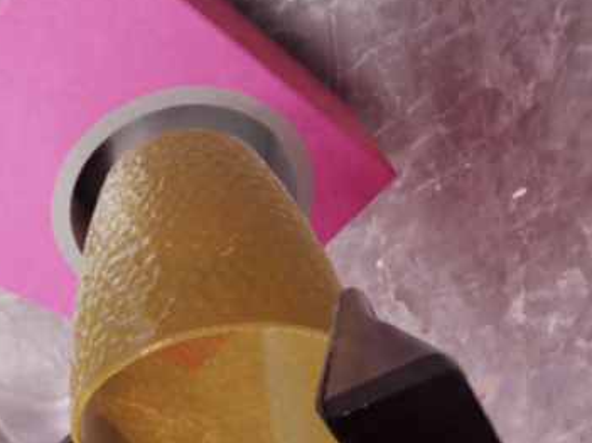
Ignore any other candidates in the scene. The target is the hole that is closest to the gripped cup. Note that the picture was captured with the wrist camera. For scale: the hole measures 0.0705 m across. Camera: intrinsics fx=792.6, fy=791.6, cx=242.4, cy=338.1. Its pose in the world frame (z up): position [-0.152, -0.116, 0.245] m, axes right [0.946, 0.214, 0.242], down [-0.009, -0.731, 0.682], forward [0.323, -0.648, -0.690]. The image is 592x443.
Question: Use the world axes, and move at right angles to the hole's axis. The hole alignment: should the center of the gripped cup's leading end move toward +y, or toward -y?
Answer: -y
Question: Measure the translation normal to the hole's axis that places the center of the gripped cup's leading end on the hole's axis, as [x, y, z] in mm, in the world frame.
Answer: [2.2, -7.8, 0.0]
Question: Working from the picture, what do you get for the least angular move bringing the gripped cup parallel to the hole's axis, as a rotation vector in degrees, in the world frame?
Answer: [-8, 3, 0]
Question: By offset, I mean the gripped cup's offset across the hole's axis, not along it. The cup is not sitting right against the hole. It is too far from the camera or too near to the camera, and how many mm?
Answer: Too near to the camera, by 7.9 mm.
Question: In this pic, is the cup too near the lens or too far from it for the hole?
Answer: Too near
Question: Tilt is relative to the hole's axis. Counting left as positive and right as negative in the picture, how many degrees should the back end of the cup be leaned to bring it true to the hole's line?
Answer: -6°
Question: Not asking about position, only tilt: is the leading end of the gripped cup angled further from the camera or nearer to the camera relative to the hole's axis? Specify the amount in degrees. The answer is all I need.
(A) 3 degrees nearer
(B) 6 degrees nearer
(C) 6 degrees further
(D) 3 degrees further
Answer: B
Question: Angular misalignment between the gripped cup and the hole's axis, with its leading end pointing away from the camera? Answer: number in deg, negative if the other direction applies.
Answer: -6
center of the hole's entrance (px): x=187, y=210
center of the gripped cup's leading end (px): x=187, y=195
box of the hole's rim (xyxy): [70, 105, 297, 298]
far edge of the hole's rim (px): x=215, y=291
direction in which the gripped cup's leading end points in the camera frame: [-0.16, -0.78, 0.60]
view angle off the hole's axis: 36 degrees
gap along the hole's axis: 3.6 mm
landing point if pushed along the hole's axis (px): x=184, y=188
